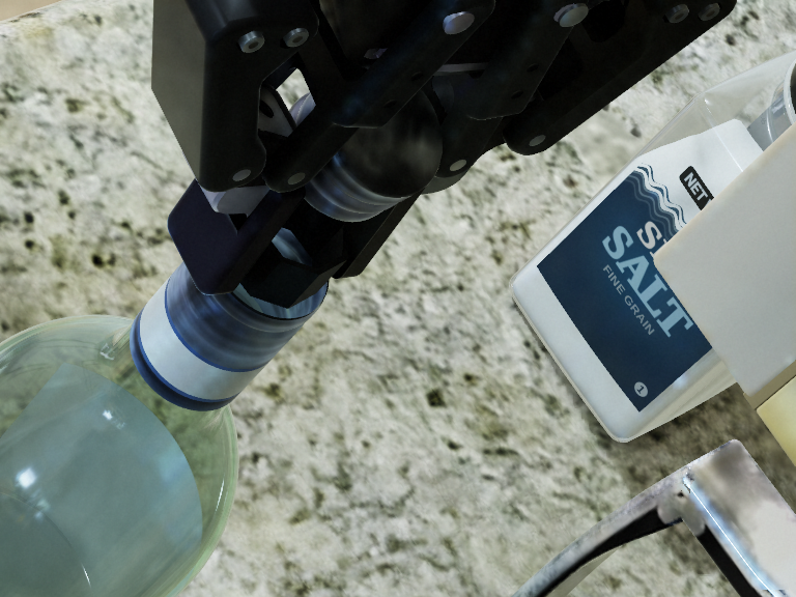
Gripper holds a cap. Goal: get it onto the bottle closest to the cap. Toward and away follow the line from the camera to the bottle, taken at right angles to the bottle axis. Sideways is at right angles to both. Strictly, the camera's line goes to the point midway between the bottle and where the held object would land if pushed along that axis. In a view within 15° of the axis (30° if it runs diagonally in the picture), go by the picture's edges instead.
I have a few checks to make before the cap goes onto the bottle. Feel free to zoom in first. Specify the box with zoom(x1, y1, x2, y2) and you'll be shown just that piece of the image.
zoom(160, 20, 470, 330)
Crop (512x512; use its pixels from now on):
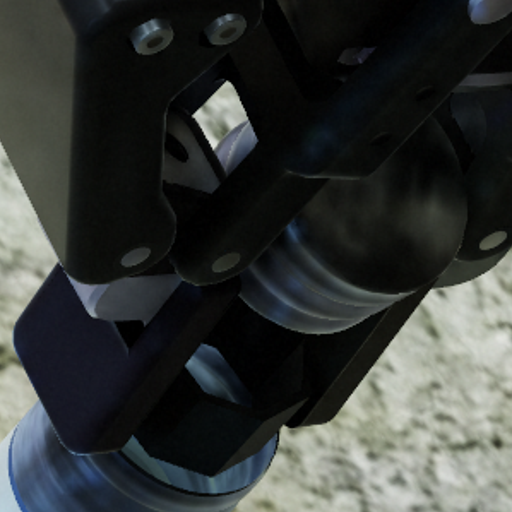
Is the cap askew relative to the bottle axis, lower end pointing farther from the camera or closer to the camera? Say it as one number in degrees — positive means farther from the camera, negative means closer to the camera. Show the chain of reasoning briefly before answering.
Lower end at (294, 226)
10 mm back along its center line: (338, 200)
If it were straight, that would be at (331, 184)
The difference has a component of 6.2 px closer to the camera
At about 5.56 px/mm, that's 6.2 / 5.56 = 1.1 mm
Its upper end leans asin(1.1 / 10) = 6° that way, so its lower end points farther from the camera
Answer: 6
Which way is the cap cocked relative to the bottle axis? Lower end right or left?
Left
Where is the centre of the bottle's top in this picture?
(236, 340)
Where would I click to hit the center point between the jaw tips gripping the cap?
(165, 375)
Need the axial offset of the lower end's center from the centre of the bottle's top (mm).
24.5
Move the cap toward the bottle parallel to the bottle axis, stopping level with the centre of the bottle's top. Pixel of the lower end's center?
(207, 324)
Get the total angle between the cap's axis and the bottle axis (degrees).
13
